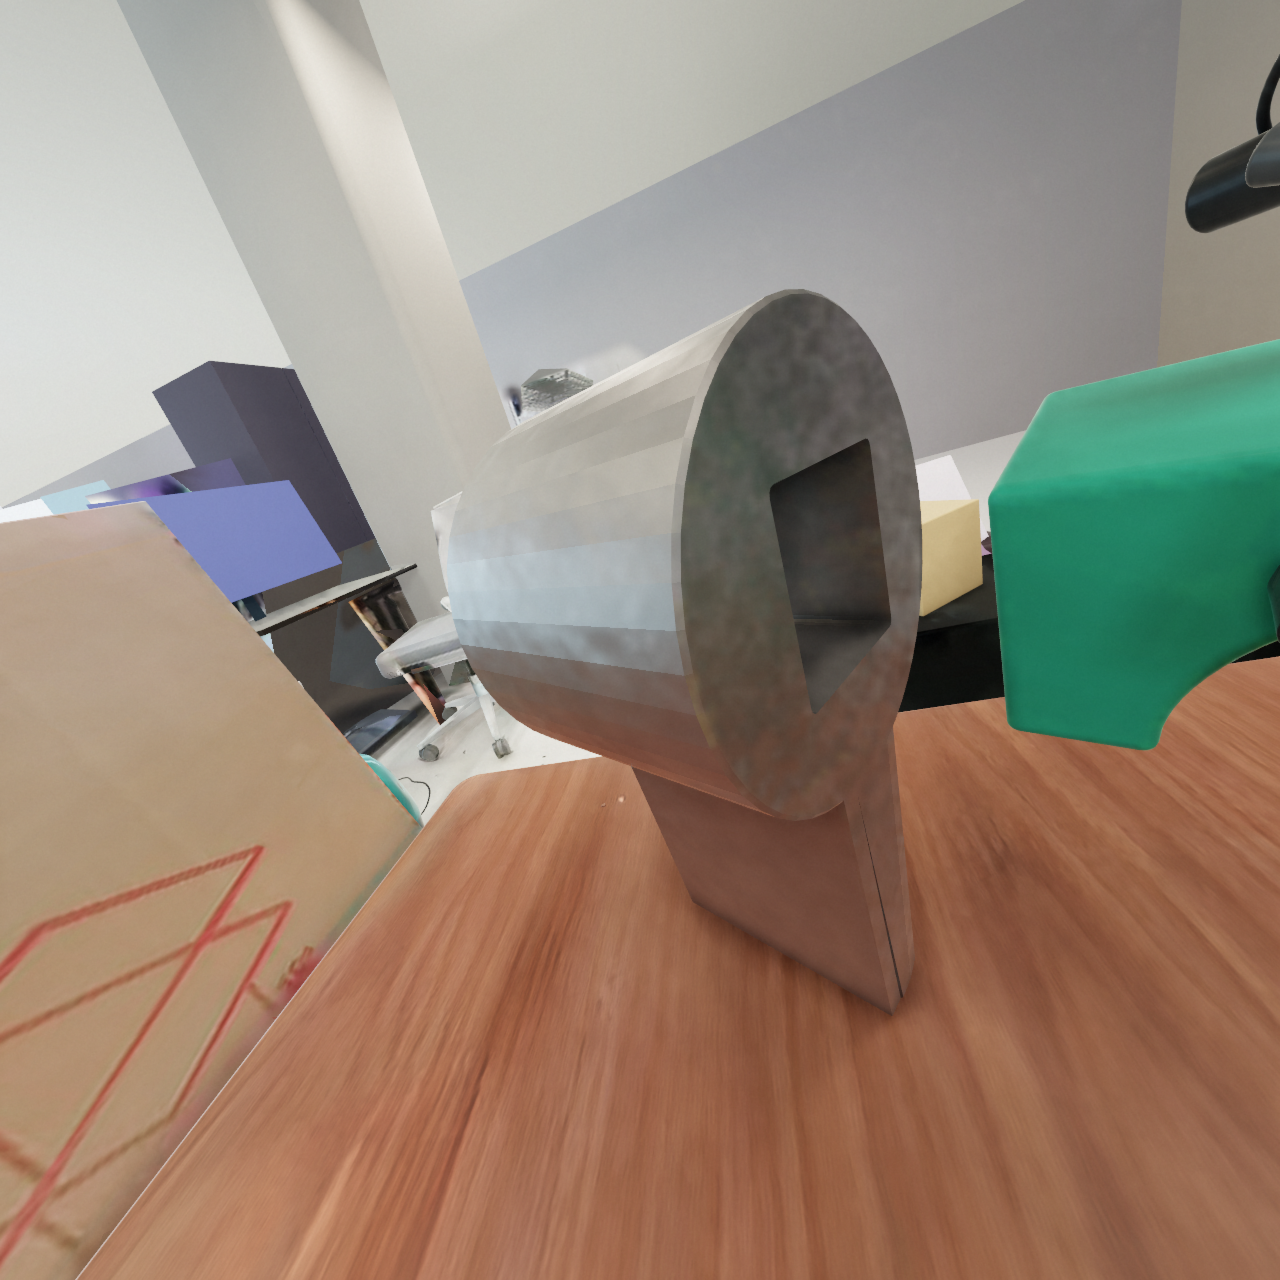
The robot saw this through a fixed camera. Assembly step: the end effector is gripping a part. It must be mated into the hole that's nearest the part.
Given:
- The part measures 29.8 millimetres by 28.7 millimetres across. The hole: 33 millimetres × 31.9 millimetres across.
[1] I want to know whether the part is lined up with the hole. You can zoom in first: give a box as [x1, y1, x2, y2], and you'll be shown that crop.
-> [490, 150, 1280, 940]
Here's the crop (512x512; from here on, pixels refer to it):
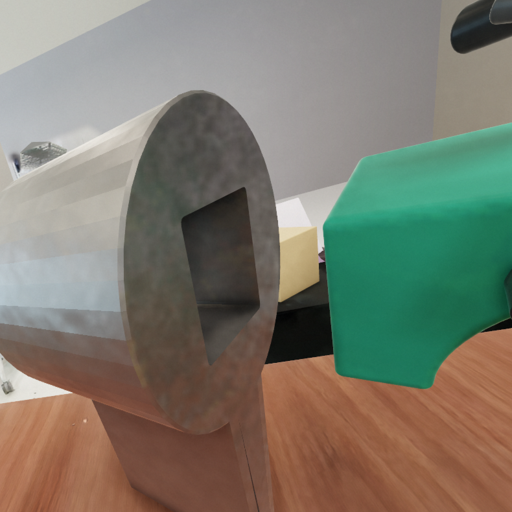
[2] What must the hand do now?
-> Twist the part 10° clockwise, as seen from its back end. Then guide it straight in.
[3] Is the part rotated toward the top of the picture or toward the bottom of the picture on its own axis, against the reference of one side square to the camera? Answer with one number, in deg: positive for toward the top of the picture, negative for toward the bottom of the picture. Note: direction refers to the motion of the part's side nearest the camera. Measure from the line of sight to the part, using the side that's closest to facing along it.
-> -29
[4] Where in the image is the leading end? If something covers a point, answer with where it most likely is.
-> (346, 265)
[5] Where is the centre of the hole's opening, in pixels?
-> (228, 272)
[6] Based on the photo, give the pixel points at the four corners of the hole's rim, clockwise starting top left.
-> (179, 218), (245, 185), (260, 307), (209, 368)
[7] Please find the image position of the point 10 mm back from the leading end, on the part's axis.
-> (424, 262)
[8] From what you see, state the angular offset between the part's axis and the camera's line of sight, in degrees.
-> 81
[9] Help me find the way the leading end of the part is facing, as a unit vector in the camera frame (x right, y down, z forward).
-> [-0.68, -0.07, 0.73]
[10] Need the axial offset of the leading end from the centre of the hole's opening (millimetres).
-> 21.9
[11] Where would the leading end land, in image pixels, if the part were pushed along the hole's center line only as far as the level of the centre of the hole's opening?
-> (228, 271)
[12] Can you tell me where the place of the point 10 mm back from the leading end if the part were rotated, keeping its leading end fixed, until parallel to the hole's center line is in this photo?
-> (424, 261)
